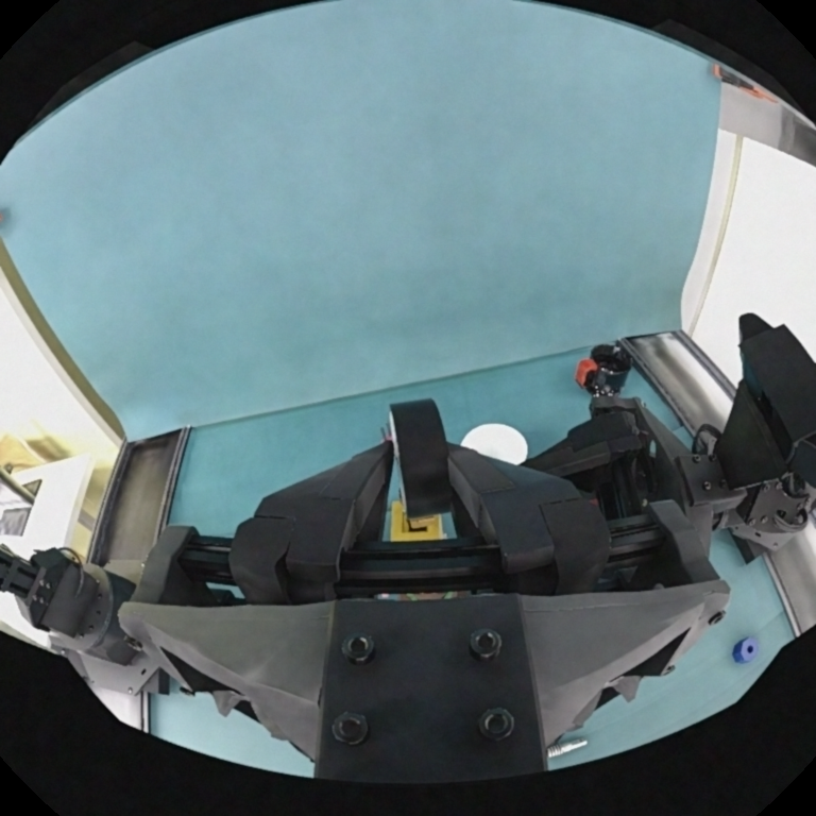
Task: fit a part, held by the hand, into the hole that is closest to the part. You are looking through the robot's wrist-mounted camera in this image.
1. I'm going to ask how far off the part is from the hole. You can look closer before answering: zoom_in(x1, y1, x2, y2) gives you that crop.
zoom_in(360, 470, 470, 580)
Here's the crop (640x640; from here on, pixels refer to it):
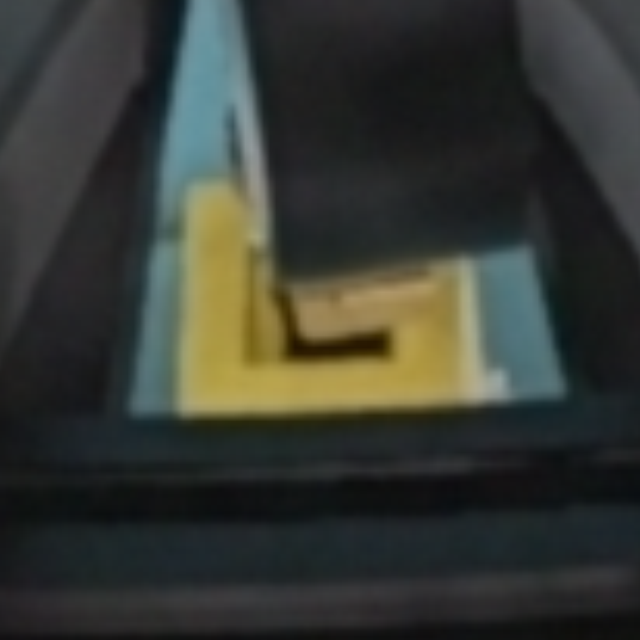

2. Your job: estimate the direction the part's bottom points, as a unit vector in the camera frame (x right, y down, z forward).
[0.05, 0.74, 0.67]

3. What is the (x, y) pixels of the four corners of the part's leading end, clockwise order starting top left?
(287,246), (405,226), (428,326), (307,346)

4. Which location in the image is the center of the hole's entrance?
(321,297)

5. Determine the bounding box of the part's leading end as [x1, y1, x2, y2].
[287, 226, 428, 346]

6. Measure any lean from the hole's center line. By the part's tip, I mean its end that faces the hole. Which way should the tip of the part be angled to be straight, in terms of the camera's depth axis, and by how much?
Away from the camera, 4°

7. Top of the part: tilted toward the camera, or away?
Away

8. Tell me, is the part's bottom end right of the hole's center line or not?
yes

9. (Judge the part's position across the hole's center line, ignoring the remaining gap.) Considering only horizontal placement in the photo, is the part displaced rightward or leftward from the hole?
It's displaced rightward.

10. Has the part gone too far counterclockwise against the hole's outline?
Yes

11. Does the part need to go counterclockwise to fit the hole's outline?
No

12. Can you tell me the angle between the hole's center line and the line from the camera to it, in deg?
26°

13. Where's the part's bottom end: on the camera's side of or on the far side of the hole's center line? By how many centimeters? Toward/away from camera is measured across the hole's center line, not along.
camera's side, 0.2 cm

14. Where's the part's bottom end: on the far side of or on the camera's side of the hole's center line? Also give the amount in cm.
camera's side, 0.2 cm

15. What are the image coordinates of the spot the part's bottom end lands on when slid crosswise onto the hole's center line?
(315,273)

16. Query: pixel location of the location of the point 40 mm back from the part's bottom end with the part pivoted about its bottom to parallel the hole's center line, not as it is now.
(305,59)

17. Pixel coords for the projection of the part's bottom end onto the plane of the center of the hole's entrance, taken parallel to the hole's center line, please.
(362,310)

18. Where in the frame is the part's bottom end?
(357,286)
